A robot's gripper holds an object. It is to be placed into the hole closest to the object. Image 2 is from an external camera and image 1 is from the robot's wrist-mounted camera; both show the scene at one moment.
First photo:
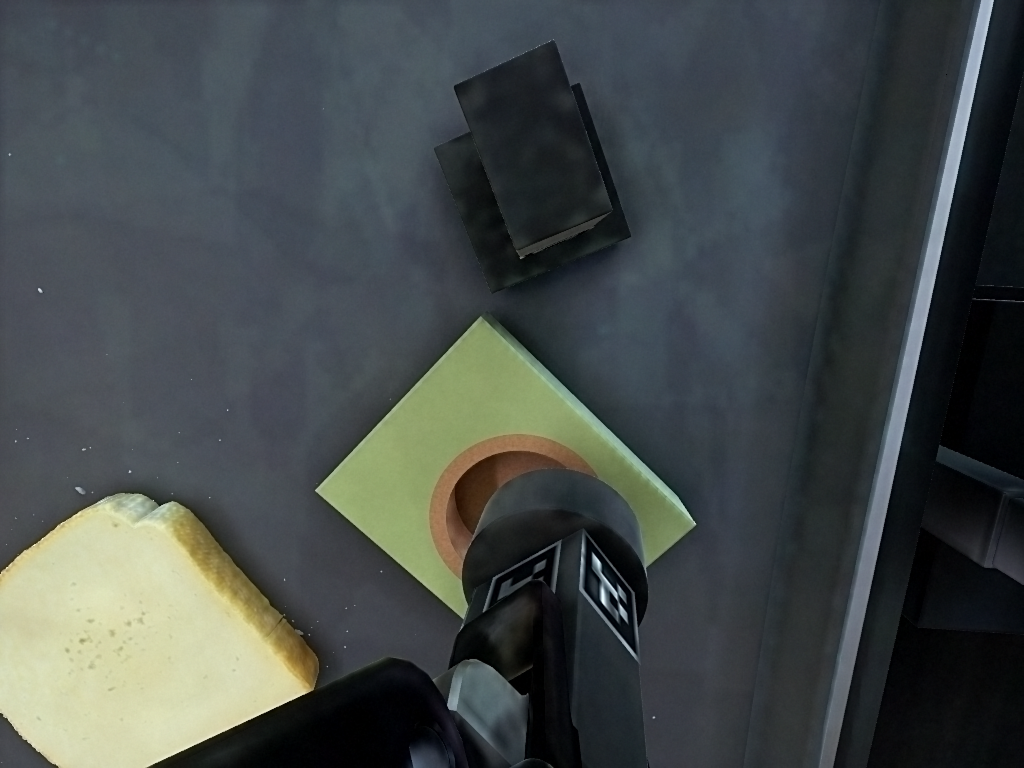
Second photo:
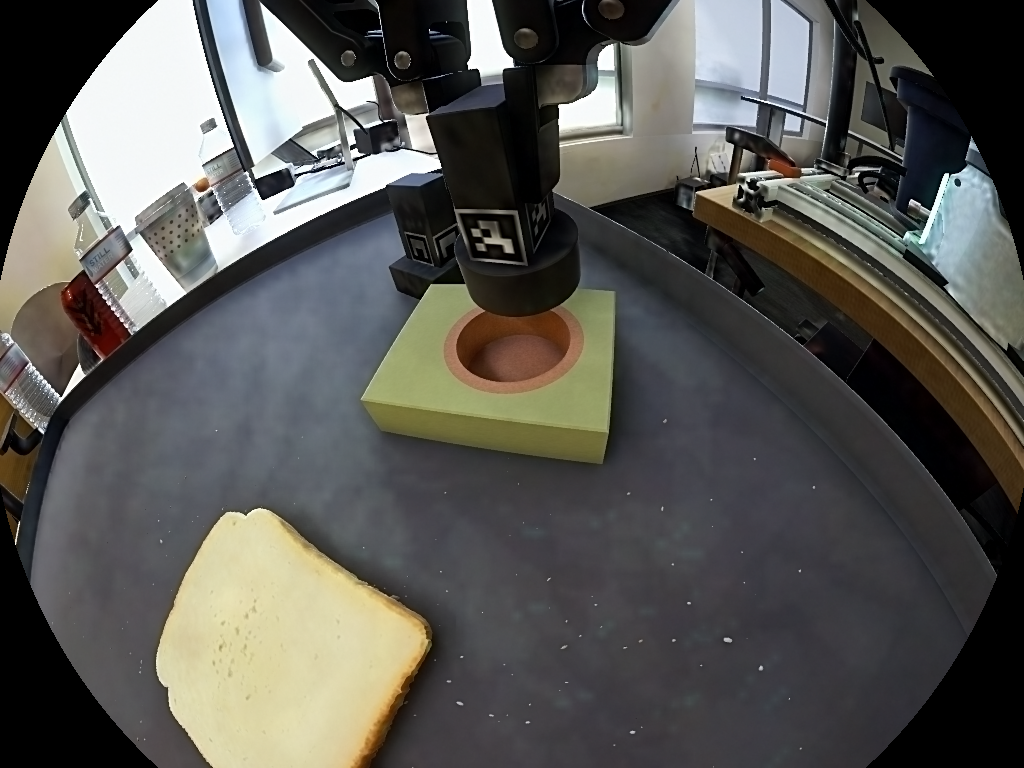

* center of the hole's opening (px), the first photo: (519, 520)
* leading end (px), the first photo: (558, 540)
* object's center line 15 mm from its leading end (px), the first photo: (553, 578)
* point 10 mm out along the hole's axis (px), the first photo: (518, 537)
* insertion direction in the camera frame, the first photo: [0.04, -0.21, 0.98]
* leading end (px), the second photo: (523, 275)
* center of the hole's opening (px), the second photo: (512, 338)
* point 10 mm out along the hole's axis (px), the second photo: (509, 318)
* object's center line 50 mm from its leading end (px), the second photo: (497, 149)
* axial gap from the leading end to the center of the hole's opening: 21.3 mm
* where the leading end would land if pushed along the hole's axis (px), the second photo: (528, 320)
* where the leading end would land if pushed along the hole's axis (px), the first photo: (555, 504)

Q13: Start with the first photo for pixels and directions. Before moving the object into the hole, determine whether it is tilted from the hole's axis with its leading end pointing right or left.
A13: right

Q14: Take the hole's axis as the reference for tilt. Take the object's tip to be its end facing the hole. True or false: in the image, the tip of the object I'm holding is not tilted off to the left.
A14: True

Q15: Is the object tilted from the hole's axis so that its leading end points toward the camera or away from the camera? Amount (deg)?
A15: toward, 5°

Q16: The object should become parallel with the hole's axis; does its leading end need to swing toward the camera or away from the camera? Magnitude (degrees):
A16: away, 5°

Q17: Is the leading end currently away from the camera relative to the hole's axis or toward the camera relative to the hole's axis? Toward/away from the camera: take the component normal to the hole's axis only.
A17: toward

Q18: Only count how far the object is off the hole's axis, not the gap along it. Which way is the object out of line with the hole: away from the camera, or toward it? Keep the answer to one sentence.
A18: It is out of line toward the camera.

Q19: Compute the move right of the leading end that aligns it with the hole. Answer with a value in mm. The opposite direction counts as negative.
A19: -10.9
